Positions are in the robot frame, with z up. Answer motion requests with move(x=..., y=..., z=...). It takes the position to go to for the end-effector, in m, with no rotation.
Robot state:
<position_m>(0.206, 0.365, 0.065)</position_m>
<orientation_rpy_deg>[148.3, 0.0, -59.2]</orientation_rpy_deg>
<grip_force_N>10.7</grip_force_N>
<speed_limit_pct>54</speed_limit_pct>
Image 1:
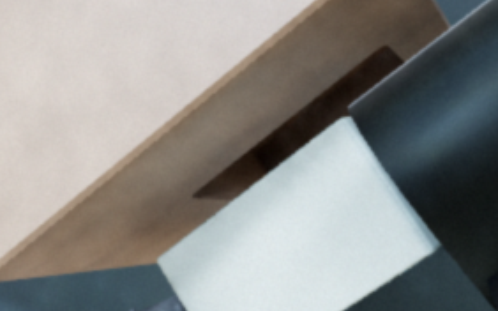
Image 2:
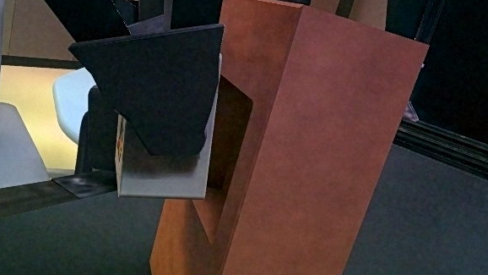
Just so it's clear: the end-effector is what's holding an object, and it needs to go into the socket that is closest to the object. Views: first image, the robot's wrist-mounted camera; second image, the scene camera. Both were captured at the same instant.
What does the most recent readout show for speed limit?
54%
